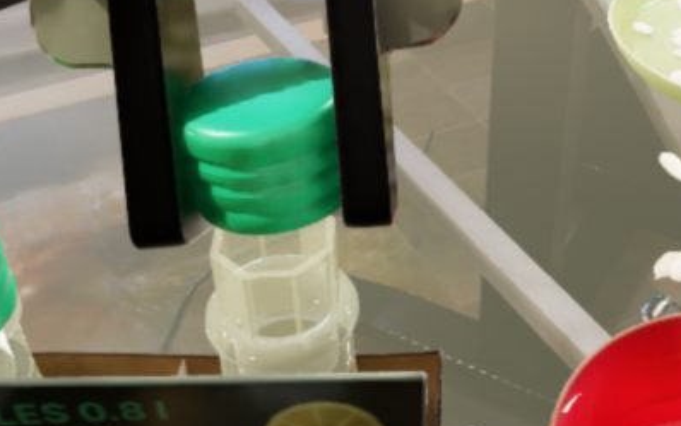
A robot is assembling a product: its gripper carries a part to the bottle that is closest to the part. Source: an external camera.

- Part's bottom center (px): (280, 188)
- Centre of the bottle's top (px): (274, 236)
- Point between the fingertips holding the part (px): (278, 219)
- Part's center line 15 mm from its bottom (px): (262, 106)
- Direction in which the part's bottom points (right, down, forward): [0.06, 0.85, 0.52]
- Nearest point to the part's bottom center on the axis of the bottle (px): (270, 202)
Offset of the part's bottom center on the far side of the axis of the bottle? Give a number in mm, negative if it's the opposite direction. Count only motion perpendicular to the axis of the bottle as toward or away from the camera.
3.3
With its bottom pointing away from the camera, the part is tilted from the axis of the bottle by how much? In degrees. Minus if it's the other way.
-4
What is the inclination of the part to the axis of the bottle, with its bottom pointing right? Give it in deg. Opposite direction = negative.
5
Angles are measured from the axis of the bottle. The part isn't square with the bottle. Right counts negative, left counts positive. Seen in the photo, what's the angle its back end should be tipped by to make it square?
-5°
